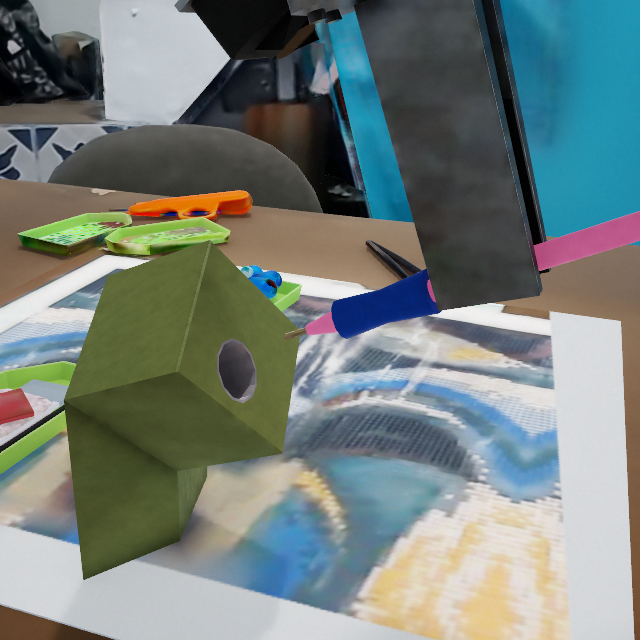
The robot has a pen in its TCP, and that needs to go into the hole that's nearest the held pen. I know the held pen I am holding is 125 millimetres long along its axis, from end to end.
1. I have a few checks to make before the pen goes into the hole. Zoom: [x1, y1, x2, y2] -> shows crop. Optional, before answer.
[180, 230, 430, 480]
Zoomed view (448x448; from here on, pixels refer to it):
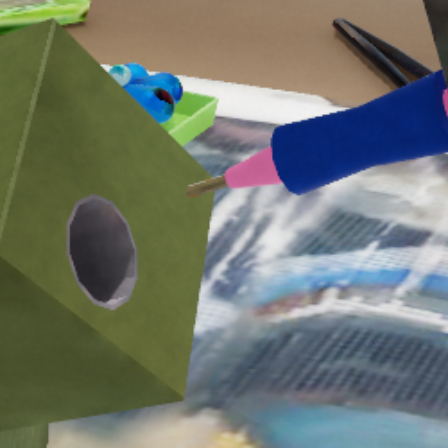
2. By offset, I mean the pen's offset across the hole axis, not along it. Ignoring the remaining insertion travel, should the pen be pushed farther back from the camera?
No.
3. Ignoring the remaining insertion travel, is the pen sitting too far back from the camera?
Yes.
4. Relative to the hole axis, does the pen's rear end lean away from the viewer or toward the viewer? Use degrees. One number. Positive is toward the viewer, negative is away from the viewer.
1
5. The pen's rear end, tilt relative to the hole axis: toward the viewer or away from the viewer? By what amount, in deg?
1 degree toward
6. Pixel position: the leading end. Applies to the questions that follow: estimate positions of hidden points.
[188, 192]
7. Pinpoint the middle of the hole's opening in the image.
[103, 251]
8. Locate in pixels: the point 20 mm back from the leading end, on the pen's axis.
[296, 158]
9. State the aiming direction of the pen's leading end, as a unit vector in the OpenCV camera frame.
[-0.83, 0.27, 0.49]
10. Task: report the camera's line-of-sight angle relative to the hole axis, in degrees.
55
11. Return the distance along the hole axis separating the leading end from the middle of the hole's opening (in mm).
13.4
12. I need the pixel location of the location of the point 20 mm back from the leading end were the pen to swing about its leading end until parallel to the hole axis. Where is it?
[298, 164]
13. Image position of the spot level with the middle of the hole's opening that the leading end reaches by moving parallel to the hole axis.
[120, 209]
